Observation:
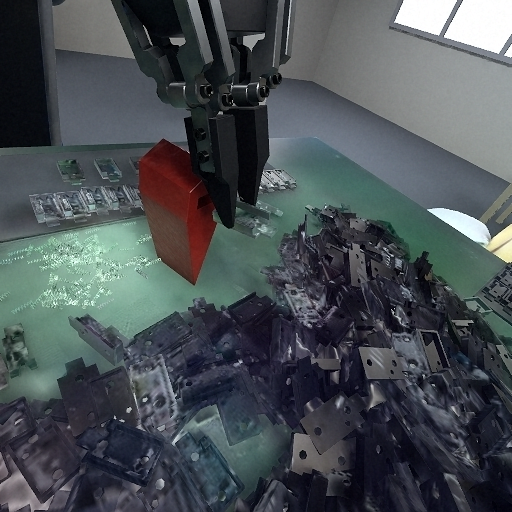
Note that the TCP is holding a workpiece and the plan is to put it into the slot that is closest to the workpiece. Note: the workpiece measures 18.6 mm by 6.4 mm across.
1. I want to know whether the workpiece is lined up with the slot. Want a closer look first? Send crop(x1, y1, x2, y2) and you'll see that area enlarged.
crop(180, 160, 310, 290)
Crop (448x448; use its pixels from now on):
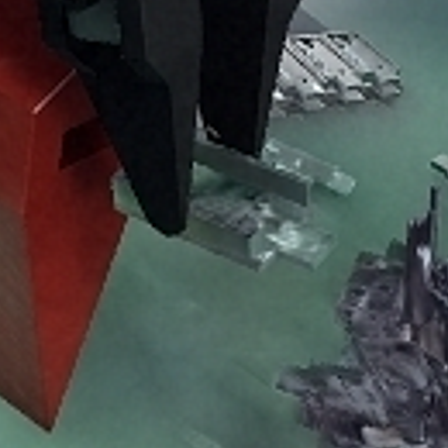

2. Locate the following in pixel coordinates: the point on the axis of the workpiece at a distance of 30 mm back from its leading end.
(286,225)

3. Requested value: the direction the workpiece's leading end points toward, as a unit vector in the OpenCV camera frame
[-0.83, -0.39, 0.40]

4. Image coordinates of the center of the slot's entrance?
(100,133)

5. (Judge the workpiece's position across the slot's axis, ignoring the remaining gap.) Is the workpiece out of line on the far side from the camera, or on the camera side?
On the far side from the camera, 3.6 mm.

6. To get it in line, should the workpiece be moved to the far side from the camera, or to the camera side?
To the camera side, 3.6 mm.

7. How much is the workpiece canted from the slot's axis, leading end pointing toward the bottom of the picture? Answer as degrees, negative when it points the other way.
8

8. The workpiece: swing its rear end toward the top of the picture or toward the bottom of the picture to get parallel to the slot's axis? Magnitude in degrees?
down, 8°

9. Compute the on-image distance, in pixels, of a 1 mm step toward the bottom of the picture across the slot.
5.7

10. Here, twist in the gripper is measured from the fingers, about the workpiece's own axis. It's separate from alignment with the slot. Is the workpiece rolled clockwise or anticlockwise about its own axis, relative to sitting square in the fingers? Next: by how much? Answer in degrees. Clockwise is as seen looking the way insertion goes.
anticlockwise, 7°

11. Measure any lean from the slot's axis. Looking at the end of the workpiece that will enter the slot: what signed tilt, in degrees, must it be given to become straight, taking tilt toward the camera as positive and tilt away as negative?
6°

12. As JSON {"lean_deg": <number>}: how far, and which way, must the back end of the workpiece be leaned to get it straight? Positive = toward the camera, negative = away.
{"lean_deg": -6}

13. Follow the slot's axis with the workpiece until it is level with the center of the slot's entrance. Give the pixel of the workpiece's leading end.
(106,143)

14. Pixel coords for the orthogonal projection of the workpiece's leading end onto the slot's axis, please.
(138,157)

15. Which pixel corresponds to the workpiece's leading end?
(144,167)

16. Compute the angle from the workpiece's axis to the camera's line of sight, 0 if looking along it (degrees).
57°

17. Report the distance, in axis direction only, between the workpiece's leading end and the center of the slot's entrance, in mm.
8.9 mm

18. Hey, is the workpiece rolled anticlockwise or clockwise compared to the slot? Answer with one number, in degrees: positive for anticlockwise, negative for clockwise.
10
